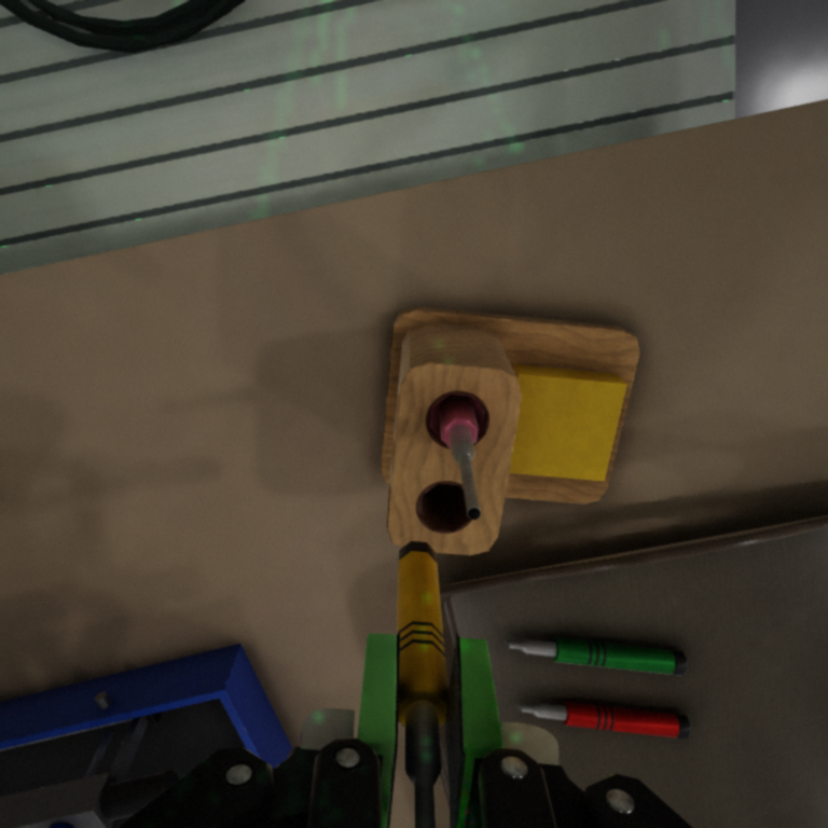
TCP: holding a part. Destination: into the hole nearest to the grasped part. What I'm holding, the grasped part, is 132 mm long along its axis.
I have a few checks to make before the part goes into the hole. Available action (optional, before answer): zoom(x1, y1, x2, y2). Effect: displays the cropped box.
zoom(310, 430, 560, 680)
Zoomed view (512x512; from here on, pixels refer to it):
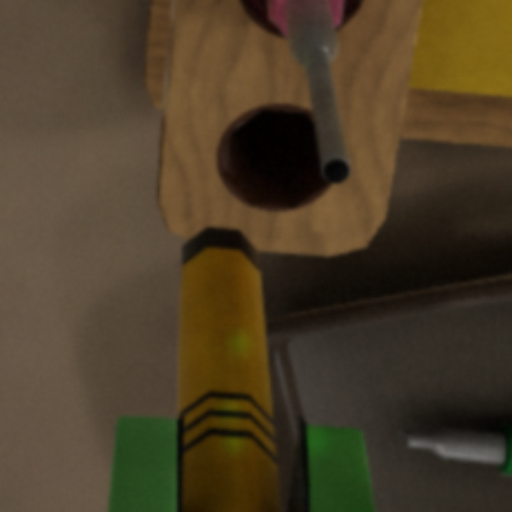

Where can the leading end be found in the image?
[219, 258]

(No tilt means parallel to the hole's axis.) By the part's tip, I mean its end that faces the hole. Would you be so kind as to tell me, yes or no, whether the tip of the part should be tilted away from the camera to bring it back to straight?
No

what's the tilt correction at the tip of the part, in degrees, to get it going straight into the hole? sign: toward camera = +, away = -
+5°

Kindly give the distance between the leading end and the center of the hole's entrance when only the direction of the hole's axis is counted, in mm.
33.4 mm

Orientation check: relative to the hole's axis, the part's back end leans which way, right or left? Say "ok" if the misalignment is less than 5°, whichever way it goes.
ok

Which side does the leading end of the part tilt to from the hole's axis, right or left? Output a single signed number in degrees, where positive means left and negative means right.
+1

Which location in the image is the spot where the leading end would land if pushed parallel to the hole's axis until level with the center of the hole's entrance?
[217, 160]

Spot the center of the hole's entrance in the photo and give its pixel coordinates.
[278, 158]

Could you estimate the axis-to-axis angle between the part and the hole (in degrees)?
5°
